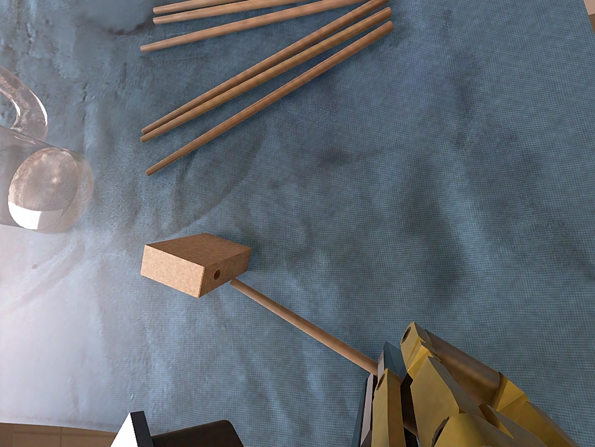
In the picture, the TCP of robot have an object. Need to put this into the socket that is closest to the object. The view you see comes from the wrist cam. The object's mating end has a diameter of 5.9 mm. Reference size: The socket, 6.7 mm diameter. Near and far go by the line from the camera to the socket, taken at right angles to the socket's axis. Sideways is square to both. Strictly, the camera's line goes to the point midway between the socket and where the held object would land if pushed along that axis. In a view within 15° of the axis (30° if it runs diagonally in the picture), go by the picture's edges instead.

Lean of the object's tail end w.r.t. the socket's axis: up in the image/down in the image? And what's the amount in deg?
9.9 degrees down
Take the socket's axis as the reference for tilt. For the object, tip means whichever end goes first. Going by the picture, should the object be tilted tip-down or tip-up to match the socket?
tip-down
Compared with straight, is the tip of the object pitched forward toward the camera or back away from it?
The tip is pitched forward toward the camera.
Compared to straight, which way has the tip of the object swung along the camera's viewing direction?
Toward the camera
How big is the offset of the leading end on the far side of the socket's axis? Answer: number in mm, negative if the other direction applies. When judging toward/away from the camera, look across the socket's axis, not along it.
9
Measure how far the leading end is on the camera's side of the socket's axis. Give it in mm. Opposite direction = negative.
-9
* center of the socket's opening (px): [217, 274]
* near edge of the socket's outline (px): [214, 273]
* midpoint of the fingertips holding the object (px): [391, 375]
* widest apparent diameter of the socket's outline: 11 px
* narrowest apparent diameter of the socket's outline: 5 px
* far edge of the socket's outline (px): [219, 275]
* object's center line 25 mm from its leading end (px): [265, 301]
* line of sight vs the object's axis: 75.9 degrees
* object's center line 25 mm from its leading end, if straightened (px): [267, 294]
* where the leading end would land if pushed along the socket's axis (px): [222, 277]
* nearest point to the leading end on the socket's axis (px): [226, 278]
